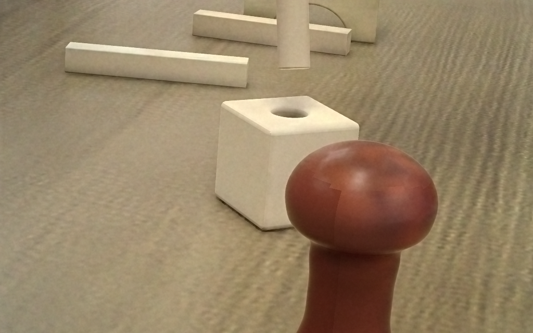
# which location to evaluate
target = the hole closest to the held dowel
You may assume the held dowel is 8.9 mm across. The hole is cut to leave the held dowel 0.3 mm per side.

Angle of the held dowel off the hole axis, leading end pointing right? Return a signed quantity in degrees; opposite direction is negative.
7
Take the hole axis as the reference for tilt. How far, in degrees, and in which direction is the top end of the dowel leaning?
7° to the left
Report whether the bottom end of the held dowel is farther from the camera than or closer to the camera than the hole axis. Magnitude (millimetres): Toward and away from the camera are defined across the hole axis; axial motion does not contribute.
0 mm
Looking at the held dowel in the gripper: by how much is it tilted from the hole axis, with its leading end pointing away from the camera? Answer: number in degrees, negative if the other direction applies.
-16
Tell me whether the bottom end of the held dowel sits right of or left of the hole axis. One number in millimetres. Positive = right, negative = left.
0
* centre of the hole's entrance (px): [289, 111]
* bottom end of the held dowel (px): [294, 68]
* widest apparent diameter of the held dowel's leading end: 32 px
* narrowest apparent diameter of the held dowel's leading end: 1 px
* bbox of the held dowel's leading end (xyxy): [277, 68, 310, 69]
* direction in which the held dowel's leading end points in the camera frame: [0.03, 1.00, 0.04]
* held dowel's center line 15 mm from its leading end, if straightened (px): [298, 15]
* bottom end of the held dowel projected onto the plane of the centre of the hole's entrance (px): [290, 112]
